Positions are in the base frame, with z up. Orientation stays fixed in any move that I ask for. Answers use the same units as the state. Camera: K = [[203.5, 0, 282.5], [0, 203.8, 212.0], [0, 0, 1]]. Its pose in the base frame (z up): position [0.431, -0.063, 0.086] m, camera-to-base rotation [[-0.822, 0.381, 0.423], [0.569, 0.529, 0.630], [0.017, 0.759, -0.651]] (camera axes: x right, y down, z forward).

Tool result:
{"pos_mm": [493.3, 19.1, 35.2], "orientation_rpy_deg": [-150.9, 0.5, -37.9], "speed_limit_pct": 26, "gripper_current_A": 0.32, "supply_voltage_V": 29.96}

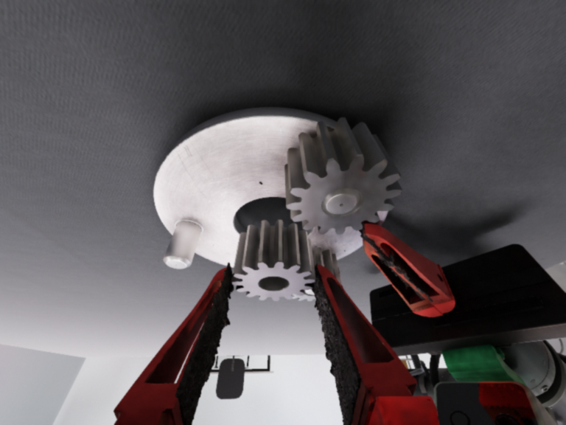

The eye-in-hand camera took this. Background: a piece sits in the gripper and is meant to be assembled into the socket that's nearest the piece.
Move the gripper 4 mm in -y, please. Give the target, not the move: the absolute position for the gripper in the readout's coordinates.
[493.3, 15.1, 35.2]
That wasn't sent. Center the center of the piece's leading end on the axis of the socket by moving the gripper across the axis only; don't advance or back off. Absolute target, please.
[493.2, 18.8, 35.2]
